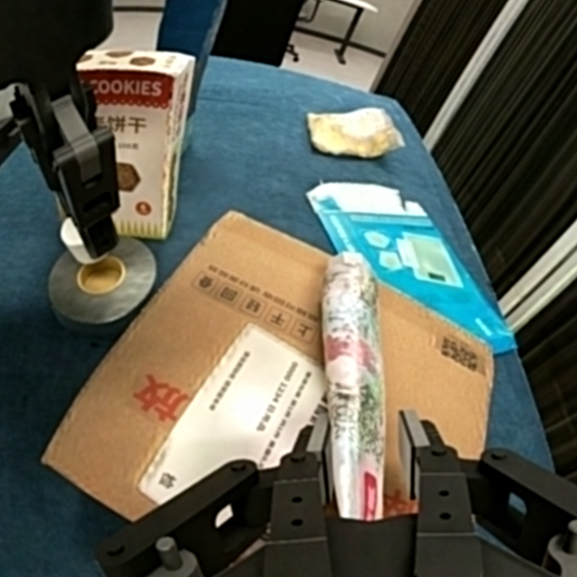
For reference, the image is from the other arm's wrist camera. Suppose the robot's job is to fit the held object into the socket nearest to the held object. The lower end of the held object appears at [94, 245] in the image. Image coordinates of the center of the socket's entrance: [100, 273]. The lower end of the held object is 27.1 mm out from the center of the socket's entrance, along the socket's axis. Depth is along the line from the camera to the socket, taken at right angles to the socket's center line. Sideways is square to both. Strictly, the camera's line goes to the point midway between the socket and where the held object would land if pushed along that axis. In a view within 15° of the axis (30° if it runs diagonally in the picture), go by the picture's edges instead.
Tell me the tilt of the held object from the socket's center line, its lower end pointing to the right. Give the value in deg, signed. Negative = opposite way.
11.9
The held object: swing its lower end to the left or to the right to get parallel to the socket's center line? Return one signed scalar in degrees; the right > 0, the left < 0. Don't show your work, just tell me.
-11.9
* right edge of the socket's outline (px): [122, 267]
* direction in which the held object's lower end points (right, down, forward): [-0.23, 0.36, 0.90]
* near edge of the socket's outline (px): [104, 290]
